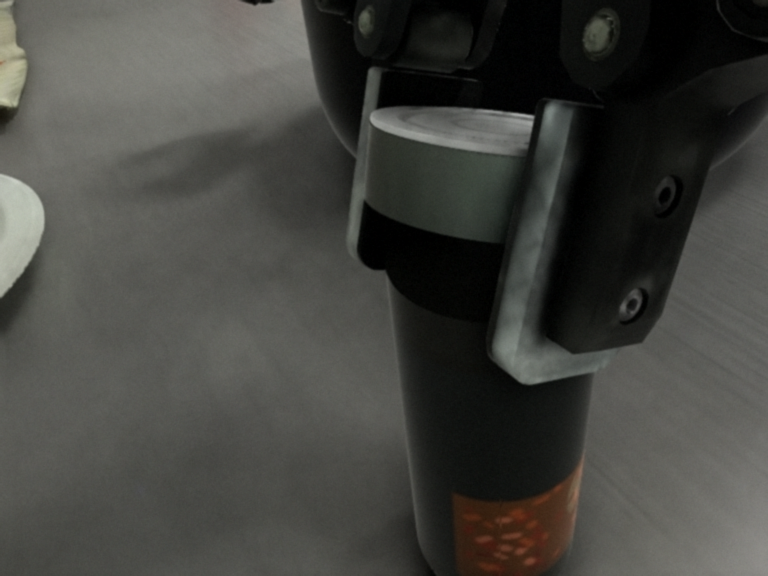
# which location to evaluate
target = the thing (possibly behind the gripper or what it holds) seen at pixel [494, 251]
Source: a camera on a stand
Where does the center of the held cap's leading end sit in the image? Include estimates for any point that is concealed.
x=485, y=205
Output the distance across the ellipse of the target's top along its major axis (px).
224 px
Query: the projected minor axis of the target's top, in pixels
126 px
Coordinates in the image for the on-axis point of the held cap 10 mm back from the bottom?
x=494, y=144
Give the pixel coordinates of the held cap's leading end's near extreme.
x=490, y=242
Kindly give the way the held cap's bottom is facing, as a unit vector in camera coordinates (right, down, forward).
[-0.09, 0.92, 0.38]
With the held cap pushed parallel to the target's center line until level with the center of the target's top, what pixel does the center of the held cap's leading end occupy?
x=485, y=265
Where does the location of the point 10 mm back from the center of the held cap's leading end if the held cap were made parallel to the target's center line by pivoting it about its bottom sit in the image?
x=484, y=149
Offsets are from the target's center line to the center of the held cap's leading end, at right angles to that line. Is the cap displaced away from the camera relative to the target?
No
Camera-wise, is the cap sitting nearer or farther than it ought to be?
nearer
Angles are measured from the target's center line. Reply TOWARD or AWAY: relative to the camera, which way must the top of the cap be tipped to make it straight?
TOWARD
